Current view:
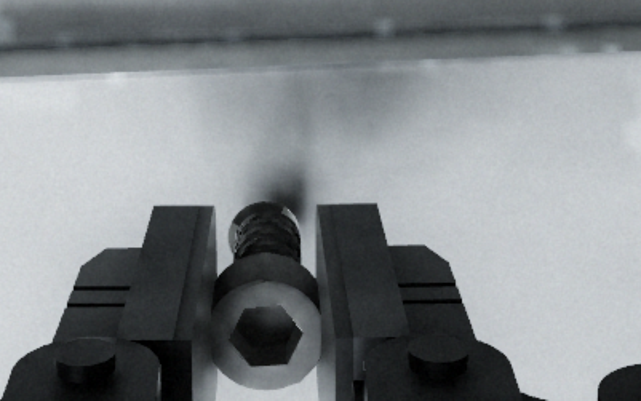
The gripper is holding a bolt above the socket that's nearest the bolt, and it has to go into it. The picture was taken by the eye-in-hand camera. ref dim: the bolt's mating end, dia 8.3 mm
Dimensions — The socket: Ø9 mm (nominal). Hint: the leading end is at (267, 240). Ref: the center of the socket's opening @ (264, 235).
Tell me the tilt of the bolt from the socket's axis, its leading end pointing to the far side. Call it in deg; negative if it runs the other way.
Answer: 3
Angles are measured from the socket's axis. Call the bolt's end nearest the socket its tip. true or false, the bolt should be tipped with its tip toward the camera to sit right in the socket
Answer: true
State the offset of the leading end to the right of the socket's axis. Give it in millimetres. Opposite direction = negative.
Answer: 0.3
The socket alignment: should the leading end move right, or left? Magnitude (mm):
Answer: 0.3 mm left
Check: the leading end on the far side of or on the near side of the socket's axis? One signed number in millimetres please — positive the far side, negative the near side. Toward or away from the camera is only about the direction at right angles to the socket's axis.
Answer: -0.4
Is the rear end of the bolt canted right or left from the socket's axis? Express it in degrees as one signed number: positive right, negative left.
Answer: -6
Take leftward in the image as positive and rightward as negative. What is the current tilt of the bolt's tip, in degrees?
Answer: -6°
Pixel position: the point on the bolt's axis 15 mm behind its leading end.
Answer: (266, 287)
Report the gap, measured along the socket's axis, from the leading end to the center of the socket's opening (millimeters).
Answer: 2.5
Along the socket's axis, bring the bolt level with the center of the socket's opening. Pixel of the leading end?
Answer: (265, 232)
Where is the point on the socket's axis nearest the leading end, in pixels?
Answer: (266, 243)
